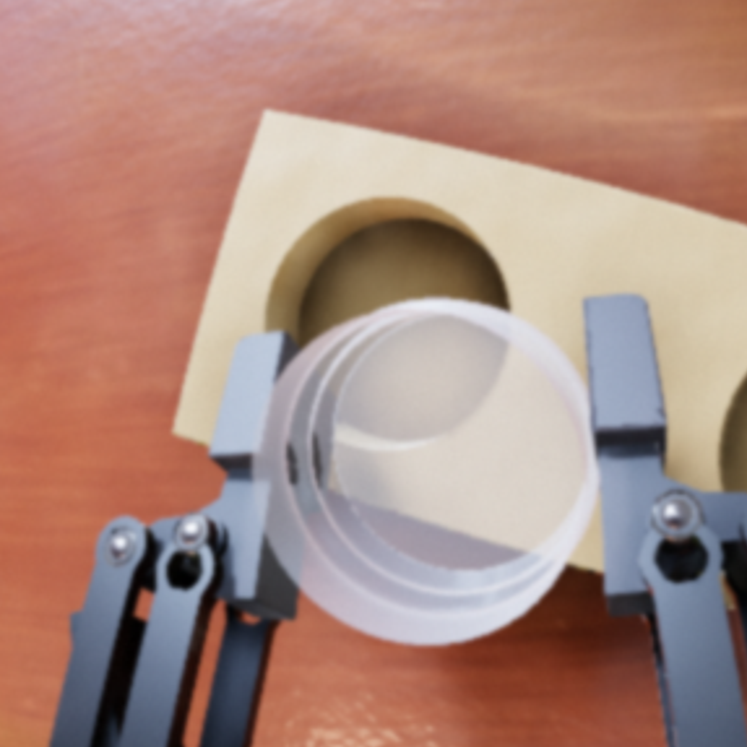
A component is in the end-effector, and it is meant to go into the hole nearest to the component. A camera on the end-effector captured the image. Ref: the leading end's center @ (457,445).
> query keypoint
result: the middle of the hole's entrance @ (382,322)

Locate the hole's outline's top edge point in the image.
(383,196)

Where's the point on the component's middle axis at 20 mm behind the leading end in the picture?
(419,476)

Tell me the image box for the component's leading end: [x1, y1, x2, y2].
[332, 311, 592, 571]

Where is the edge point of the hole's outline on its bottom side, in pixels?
(382,450)

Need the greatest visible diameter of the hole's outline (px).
255 px

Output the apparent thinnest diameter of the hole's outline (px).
244 px

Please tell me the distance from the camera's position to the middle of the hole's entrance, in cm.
10.7 cm

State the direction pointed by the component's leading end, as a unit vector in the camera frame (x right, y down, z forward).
[0.19, -0.03, 0.98]

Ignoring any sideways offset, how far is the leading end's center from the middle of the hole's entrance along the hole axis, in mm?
Can't tell exactly from nearly end-on: about 4 to 16 mm. A look from the side would settle it.

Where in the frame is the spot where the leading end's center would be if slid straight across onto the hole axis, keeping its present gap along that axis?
(362,315)

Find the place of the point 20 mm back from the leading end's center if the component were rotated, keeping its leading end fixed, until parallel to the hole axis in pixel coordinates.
(429,463)

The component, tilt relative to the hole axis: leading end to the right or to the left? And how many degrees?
right, 3 degrees

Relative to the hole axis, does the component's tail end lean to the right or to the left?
left

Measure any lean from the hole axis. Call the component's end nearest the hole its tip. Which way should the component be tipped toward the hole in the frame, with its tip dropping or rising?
dropping

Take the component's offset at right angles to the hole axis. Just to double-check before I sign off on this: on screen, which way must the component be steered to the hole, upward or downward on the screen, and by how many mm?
Upward, 17.0 mm
